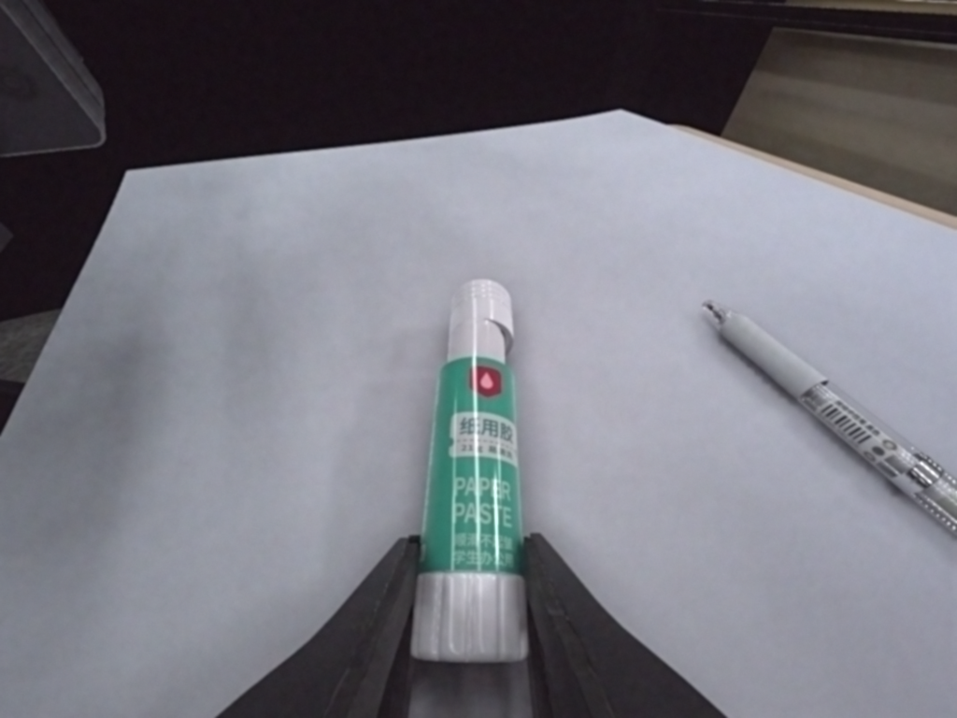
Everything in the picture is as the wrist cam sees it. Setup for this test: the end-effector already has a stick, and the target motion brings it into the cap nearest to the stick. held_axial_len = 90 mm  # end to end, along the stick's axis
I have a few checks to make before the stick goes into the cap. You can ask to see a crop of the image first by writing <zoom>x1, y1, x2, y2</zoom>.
<zoom>330, 180, 710, 560</zoom>
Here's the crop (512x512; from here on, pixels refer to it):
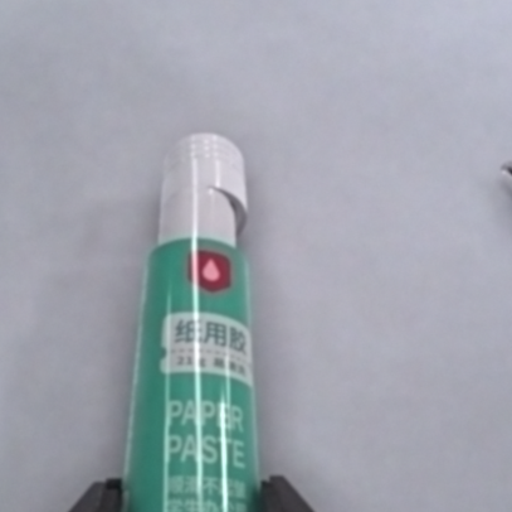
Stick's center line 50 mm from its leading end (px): (193, 392)
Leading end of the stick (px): (197, 208)

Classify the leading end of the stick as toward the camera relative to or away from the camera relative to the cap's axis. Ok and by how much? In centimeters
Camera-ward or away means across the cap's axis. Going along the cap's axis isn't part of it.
Toward, 0.9 cm

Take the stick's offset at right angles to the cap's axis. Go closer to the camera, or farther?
Farther.
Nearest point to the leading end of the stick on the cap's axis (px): (203, 231)
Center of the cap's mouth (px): (203, 219)
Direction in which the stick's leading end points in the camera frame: [0.02, -0.80, 0.60]
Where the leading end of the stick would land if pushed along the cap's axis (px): (198, 196)

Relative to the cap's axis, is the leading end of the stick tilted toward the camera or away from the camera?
Toward

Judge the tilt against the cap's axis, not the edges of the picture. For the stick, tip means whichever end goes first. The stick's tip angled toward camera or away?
toward
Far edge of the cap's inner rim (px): (203, 244)

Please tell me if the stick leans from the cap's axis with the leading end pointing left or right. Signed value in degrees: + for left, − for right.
0
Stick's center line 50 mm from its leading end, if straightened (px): (194, 381)
